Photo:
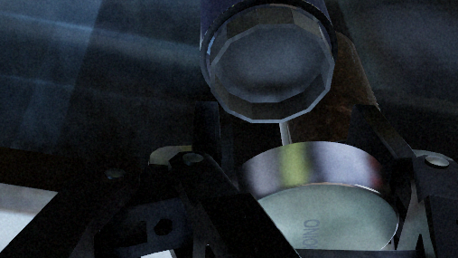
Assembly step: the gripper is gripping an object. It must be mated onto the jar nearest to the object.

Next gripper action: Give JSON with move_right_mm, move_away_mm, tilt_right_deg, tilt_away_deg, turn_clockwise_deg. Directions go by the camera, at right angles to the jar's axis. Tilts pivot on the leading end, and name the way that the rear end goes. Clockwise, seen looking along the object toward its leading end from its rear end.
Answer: {"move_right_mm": -3.5, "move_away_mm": -14.6, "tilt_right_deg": 0, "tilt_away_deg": -5, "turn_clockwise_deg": 0}
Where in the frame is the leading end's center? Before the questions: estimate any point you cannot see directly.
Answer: [303, 194]
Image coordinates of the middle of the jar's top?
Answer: [271, 77]
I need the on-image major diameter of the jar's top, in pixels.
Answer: 125 px
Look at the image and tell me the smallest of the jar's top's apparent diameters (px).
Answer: 99 px
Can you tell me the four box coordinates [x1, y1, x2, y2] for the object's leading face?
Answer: [223, 140, 386, 236]
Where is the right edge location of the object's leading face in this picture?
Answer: [387, 182]
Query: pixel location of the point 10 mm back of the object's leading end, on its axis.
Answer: [308, 226]
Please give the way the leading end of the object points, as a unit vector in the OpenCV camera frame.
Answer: [0.00, -0.74, 0.68]
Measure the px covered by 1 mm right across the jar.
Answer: 3.4
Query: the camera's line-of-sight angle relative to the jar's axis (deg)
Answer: 37.1°
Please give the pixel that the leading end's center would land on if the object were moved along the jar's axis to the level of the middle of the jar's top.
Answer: [288, 111]
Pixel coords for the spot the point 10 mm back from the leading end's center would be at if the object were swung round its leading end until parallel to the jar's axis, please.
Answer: [308, 224]
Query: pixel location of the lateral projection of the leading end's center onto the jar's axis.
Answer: [283, 159]
